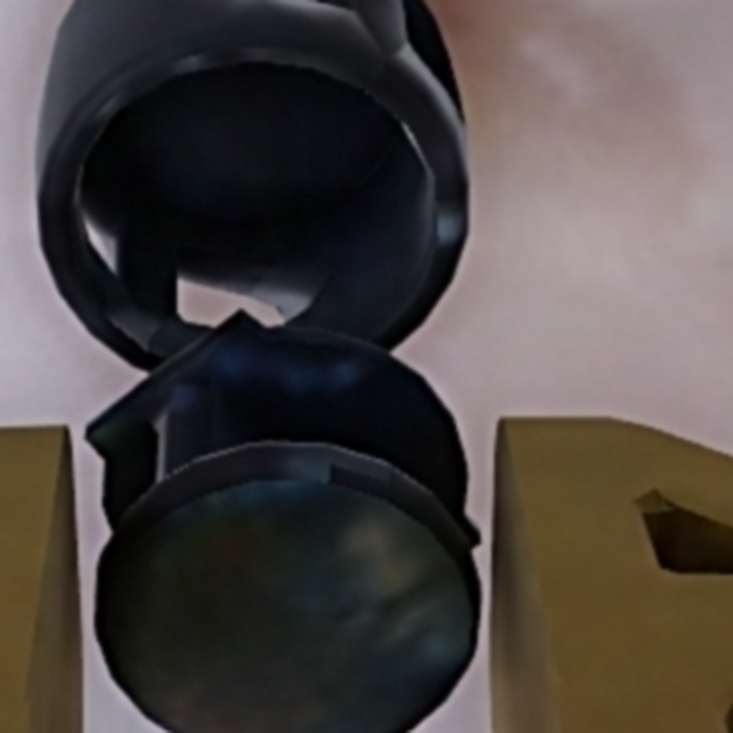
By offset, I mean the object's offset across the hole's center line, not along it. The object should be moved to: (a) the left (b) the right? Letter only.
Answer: a
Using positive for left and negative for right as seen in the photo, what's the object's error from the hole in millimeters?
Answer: -0.7 mm
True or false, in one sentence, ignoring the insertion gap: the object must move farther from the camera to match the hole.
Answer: False, it must not move farther from the camera.
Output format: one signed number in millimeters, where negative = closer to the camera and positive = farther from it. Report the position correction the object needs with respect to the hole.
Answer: -7.2
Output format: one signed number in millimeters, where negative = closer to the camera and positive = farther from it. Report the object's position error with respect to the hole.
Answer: 7.2
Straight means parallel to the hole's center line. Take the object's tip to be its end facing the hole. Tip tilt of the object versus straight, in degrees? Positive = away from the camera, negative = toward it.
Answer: -2°
